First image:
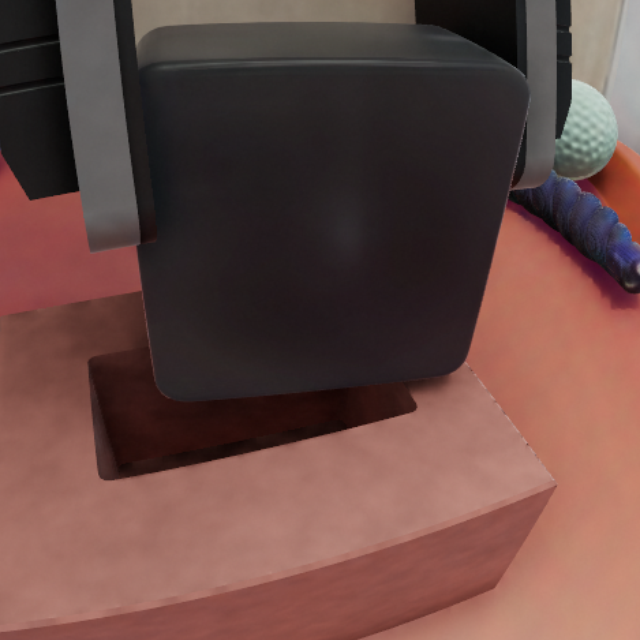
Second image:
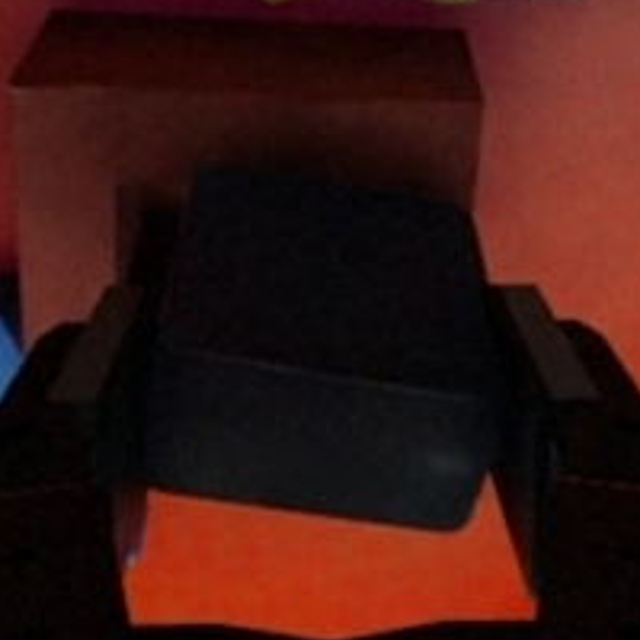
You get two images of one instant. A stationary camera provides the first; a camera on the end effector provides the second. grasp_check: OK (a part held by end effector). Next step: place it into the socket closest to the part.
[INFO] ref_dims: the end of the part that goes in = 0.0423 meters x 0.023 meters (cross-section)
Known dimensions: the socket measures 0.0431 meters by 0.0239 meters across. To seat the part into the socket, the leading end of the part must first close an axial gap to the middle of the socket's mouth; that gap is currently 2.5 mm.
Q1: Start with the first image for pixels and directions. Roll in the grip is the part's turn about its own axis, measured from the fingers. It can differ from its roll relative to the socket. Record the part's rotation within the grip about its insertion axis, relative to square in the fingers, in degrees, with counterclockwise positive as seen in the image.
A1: -11°

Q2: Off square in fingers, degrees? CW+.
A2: +11°
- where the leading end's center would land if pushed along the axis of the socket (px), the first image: (303, 352)
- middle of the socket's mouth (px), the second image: (254, 255)
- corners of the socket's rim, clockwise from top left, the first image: (86, 357), (354, 308), (421, 410), (99, 483)
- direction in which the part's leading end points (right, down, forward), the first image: [-0.02, 0.79, 0.61]

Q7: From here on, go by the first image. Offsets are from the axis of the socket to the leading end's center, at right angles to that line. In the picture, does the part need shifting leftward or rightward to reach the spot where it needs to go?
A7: It needs shifting leftward.
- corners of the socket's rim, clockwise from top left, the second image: (112, 181), (399, 193), (388, 324), (116, 313)
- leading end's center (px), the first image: (303, 339)

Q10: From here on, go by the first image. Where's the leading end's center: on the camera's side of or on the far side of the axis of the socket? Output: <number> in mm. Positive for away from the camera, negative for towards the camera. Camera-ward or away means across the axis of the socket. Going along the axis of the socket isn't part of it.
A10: 7.1

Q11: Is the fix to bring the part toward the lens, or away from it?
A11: Toward the lens, 7.1 mm.

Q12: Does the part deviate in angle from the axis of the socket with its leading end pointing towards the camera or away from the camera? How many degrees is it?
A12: 0°

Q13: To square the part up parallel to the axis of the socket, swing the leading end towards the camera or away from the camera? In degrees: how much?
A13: 0°

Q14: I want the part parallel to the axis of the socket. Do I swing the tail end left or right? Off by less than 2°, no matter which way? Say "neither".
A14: neither
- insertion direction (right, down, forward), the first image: [0.00, 0.80, 0.60]
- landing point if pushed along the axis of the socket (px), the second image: (320, 234)
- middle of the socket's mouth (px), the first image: (244, 385)
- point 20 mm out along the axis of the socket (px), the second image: (245, 336)
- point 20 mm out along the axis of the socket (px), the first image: (240, 264)
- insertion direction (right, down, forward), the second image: [-0.02, -0.38, 0.93]
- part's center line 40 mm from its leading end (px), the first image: (321, 63)
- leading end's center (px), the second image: (320, 243)
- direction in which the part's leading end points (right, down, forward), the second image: [-0.03, -0.39, 0.92]

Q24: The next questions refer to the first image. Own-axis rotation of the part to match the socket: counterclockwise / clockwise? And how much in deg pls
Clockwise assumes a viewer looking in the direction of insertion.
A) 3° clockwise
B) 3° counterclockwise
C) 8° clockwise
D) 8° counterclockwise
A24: D

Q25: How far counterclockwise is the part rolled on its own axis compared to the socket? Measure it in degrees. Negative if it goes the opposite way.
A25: -8
